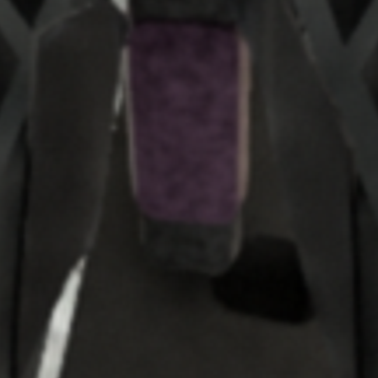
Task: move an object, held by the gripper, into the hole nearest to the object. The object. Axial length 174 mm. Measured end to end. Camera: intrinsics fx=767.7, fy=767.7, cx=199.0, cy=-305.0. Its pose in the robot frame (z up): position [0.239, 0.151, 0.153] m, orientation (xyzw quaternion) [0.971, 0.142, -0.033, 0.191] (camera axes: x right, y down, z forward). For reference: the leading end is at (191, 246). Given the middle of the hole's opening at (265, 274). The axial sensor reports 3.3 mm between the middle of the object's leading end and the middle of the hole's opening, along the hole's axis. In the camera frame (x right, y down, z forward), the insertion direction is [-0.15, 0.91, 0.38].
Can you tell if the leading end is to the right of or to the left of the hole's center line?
Left

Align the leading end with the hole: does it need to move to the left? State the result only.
No

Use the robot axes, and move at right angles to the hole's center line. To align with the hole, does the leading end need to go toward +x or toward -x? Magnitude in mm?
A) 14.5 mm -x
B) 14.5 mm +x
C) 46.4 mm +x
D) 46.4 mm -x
B

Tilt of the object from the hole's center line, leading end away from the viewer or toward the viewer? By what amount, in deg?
Away, 3°

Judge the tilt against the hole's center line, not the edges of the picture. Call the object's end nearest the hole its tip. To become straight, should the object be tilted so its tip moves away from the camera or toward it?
It should be tilted so its tip moves toward the camera.

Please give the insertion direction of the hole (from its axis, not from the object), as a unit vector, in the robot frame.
[0.11, -0.99, 0.00]

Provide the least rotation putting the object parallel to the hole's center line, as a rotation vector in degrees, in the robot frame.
[-2, 0, -9]

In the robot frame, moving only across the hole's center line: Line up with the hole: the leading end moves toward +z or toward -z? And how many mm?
0.0 mm

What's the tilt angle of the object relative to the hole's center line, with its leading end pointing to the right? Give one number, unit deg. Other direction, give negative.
+9

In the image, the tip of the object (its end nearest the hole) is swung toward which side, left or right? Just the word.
right
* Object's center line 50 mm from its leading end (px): (188, 47)
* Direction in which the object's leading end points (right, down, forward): [0.01, 0.92, 0.39]
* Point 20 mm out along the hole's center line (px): (285, 203)
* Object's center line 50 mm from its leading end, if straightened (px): (237, 47)
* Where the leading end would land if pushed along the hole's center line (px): (188, 257)
